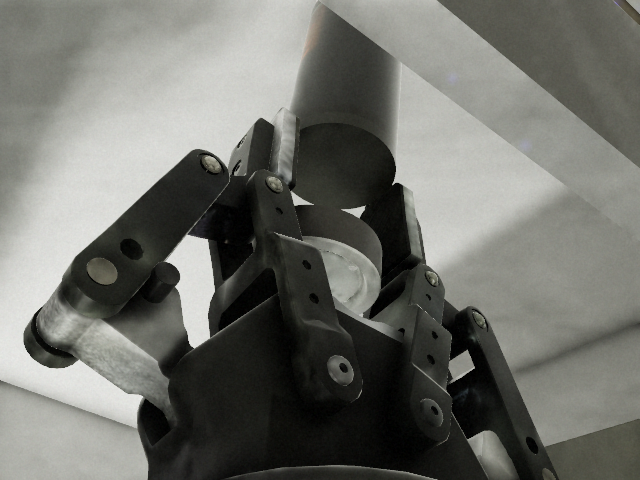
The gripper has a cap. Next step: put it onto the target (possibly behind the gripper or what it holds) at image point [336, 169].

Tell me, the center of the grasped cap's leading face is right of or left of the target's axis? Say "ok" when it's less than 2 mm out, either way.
left
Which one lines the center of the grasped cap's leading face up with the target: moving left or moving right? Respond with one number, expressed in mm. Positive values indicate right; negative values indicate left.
2.9
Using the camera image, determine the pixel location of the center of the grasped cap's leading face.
(316, 251)
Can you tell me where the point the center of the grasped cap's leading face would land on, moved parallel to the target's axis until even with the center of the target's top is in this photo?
(327, 171)
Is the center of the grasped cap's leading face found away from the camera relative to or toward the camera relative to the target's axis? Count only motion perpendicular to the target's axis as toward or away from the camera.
away
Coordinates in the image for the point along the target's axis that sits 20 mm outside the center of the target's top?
(330, 212)
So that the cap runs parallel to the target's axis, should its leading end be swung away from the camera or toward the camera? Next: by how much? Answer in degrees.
2° toward
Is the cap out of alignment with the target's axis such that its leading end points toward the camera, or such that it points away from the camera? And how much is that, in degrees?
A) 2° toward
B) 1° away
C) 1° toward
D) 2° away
D
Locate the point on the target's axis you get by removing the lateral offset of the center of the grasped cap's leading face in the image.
(325, 249)
